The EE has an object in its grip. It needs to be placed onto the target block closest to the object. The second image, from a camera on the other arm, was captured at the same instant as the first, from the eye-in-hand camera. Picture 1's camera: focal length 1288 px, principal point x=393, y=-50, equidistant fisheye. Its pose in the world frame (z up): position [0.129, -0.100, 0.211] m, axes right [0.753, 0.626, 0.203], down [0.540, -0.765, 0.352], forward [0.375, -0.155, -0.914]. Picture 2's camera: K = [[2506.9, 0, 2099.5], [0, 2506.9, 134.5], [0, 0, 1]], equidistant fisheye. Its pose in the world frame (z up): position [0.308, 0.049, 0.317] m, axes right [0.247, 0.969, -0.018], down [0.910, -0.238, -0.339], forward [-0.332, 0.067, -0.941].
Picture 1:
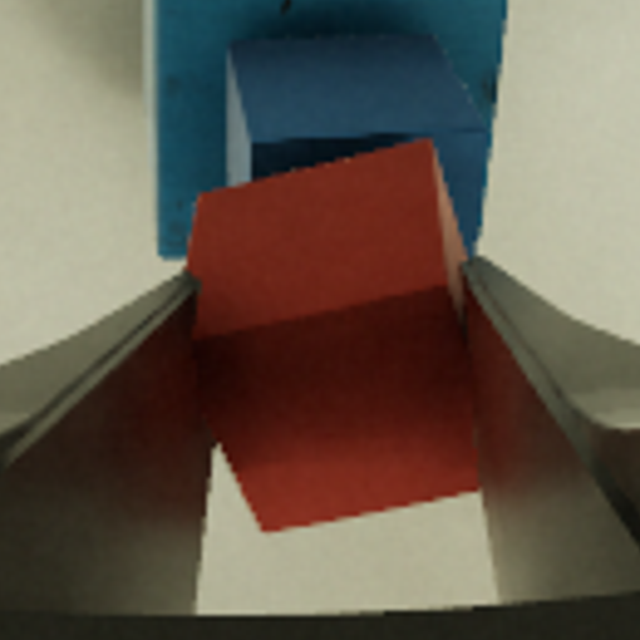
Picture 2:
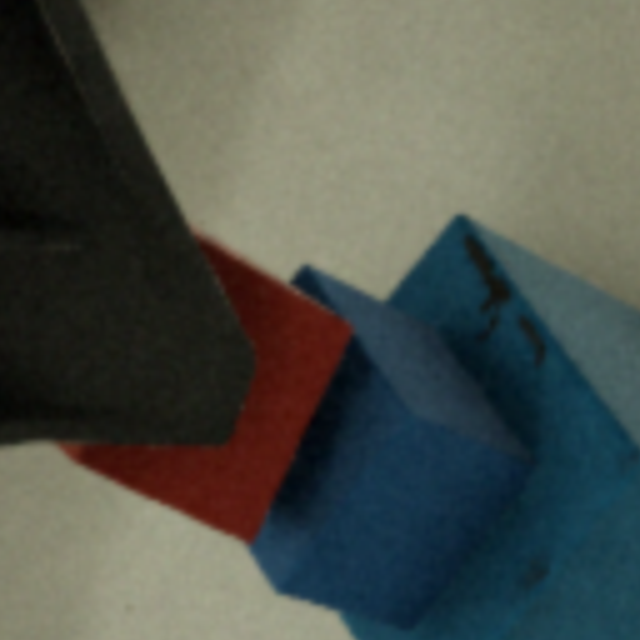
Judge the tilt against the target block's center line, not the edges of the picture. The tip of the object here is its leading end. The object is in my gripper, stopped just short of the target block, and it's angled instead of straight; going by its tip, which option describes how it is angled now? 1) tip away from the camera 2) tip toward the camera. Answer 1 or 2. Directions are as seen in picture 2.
2
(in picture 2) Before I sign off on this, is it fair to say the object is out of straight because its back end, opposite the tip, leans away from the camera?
Yes
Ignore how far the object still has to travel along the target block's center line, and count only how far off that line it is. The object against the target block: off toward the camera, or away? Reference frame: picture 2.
away
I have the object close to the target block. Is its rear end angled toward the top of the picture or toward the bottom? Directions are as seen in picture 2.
Top
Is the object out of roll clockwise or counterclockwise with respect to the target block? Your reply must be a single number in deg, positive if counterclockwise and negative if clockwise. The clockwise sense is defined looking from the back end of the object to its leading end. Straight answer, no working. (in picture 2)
+18
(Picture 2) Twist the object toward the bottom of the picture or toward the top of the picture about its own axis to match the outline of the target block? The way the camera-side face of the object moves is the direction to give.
Down
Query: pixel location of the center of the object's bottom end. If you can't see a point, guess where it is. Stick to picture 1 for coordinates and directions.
x=347, y=263
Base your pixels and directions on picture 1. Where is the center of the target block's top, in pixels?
x=367, y=237
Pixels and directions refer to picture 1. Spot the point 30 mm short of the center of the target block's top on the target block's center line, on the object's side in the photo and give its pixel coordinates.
x=420, y=390
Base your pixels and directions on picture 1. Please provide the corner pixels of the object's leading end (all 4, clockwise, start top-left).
x=196, y=192, x=430, y=135, x=488, y=326, x=272, y=374
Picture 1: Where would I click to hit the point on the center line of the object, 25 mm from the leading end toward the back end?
x=347, y=398
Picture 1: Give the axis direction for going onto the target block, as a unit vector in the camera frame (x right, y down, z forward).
[-0.20, -0.35, 0.91]
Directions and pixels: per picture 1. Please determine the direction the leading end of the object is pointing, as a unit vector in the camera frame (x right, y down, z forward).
[-0.03, -0.36, 0.93]
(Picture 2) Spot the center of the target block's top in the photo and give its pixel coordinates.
x=286, y=424
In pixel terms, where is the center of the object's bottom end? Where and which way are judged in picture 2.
x=248, y=397
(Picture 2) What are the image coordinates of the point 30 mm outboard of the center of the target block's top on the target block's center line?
x=127, y=357
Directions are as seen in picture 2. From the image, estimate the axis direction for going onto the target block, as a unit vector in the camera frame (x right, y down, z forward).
[0.02, 0.34, 0.94]
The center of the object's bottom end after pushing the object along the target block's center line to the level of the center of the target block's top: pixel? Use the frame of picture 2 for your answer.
x=273, y=407
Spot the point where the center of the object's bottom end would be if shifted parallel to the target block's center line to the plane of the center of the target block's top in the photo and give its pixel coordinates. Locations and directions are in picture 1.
x=340, y=240
